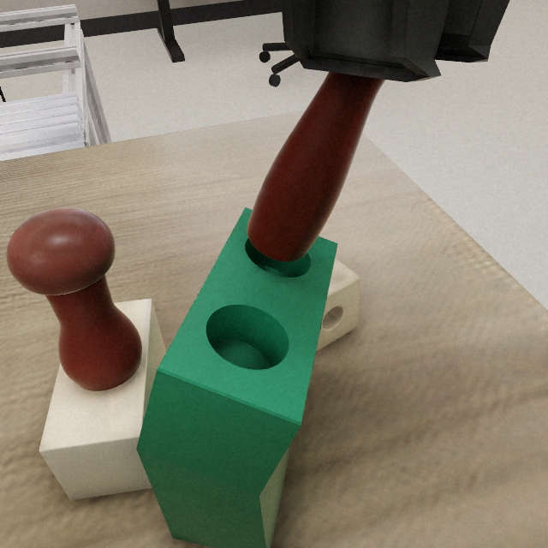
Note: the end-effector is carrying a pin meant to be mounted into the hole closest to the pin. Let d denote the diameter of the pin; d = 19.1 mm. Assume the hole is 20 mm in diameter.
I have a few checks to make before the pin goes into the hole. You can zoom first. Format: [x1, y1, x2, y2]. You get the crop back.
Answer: [160, 20, 480, 340]
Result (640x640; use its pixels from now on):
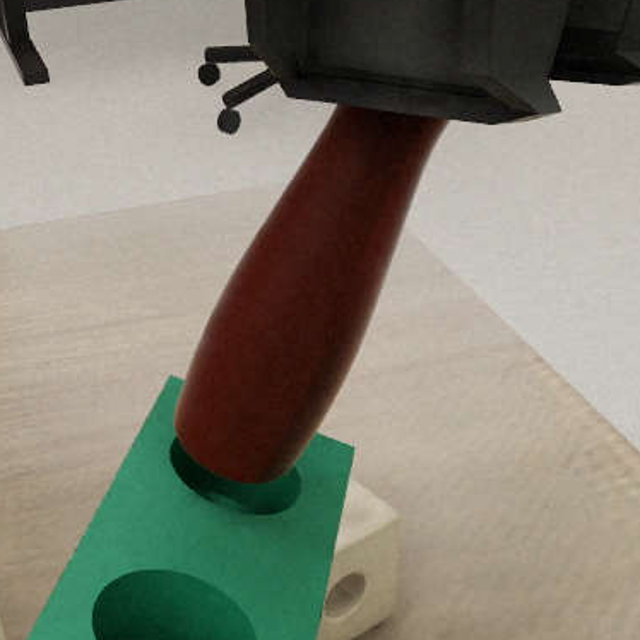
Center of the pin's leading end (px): (233, 438)
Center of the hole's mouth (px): (236, 468)
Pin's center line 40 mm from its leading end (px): (355, 187)
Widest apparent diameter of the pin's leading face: 131 px
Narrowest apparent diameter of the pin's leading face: 83 px
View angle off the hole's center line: 55°
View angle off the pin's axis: 51°
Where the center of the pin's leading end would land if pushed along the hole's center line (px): (219, 475)
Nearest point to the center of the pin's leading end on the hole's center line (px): (251, 431)
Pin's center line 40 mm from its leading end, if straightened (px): (340, 165)
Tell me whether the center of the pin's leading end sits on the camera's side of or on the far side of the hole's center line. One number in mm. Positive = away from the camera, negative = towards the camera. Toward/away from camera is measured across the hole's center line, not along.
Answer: -3.3
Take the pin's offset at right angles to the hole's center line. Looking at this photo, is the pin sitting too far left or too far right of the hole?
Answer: It's sitting too far left.
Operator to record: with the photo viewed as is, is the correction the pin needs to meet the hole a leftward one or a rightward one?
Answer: Rightward
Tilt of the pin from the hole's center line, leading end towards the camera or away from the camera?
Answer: Away
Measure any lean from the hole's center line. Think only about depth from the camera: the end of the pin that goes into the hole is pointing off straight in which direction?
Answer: Away from the camera
